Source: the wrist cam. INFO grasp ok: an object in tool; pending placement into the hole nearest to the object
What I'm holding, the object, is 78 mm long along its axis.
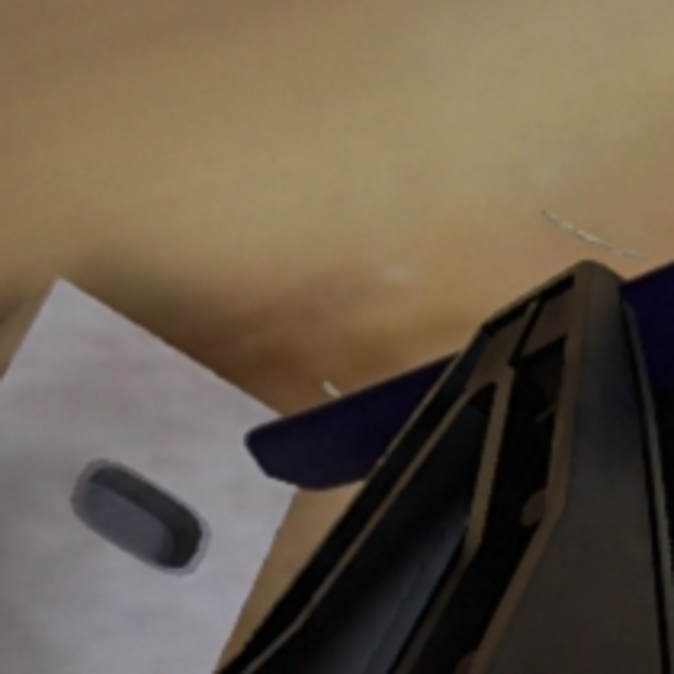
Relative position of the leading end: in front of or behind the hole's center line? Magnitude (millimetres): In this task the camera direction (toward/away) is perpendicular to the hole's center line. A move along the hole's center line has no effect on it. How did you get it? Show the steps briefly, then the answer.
Leading end at [273, 465], hole at [141, 517]
Gap along the axis ≈ 33.8 mm
Pushed straight in, it lands at [162, 513]
Its miss has a component of 20.9 px away from the viewer
Scale that way ≈ 7.39 px/mm
Offset = 20.9 / 7.39 = 2.8 mm
Answer: Behind, 2.8 mm

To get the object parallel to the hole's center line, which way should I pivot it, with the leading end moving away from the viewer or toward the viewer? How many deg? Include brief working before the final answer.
If it were straight, the object would be seen about 27° from end-on
It's seen about 31° from end-on
Its rear end leans 31 - 27 = 4° away from the viewer, so its leading end points toward the viewer
Answer: Away, 4°

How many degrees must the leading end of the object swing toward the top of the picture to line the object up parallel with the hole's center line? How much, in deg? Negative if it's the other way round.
-2
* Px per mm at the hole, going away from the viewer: 7.4
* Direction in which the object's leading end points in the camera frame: [-0.44, 0.27, 0.85]
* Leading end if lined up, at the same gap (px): [249, 470]
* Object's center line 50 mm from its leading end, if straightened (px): [525, 357]
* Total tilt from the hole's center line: 5°
